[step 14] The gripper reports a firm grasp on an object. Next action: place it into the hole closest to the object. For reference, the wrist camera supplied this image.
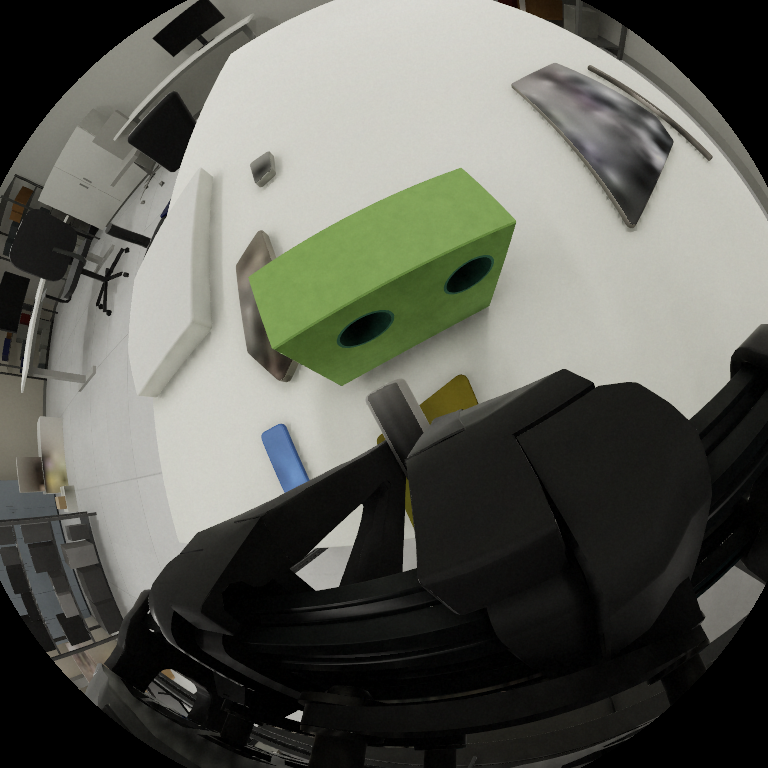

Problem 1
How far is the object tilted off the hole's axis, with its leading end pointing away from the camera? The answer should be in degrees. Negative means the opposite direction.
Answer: -9
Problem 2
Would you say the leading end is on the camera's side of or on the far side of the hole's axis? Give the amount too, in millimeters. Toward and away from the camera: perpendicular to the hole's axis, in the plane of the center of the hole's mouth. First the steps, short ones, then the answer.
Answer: Leading end at (383, 386), hole at (366, 330)
Gap along the axis ≈ 22.5 mm
Pushed straight in, it lands at (356, 335)
Its miss has a component of 0.3 px away from the camera
Scale that way ≈ 1.1 px/mm
Offset = 0.3 / 1.1 = 0.3 mm
Answer: Far side, 0.3 mm
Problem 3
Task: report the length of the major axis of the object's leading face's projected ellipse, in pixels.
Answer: 45 px
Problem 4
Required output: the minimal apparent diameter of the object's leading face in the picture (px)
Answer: 4 px
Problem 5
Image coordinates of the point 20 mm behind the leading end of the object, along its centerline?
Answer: (410, 436)
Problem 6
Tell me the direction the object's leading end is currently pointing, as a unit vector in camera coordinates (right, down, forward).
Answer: [-0.47, -0.88, 0.09]
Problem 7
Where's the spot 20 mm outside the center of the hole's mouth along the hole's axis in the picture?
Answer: (390, 375)
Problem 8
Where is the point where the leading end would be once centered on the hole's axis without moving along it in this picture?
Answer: (393, 381)
